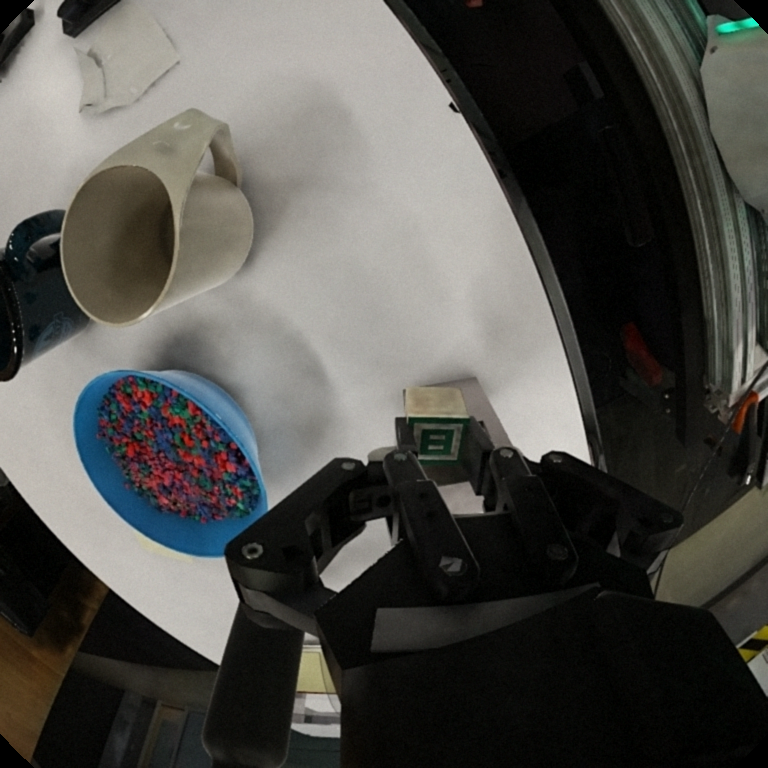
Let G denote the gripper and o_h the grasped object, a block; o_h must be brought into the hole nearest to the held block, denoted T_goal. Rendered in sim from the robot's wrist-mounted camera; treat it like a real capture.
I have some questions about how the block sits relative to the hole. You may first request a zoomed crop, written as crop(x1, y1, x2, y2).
crop(340, 380, 530, 570)
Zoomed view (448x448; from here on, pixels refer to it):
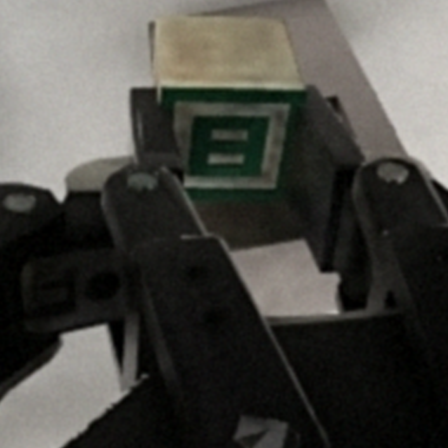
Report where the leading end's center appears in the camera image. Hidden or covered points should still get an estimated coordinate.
(215, 158)
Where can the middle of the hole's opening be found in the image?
(291, 138)
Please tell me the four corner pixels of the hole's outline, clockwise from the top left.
(222, 115), (337, 94), (367, 162), (237, 186)
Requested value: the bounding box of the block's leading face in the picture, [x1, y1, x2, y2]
[150, 118, 287, 201]
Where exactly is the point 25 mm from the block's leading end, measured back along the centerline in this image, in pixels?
(226, 62)
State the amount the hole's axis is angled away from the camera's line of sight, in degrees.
55 deg
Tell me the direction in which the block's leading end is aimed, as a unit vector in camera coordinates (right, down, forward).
[-0.02, 0.87, 0.50]
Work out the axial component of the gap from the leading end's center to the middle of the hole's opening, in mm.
6.2 mm
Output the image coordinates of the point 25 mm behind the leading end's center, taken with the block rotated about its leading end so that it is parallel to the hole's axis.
(199, 59)
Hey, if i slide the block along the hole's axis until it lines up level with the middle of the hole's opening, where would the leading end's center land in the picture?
(218, 180)
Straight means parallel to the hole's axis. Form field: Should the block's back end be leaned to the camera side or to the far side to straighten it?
The back end should be leaned 4° to the far side.
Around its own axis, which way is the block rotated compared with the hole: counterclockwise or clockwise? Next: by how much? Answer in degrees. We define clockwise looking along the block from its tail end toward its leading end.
clockwise, 1 deg
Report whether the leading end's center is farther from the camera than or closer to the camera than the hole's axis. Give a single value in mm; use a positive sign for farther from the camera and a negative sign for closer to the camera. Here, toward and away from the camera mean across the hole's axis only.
-12.7
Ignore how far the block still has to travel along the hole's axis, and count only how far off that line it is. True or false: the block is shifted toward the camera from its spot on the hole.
True
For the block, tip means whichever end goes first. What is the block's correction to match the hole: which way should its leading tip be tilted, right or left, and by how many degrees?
Right, 13 degrees
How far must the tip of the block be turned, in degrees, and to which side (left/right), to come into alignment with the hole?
13 degrees, right
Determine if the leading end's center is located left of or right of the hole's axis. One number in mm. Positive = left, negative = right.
+17.6
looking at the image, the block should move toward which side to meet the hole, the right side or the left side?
the right side
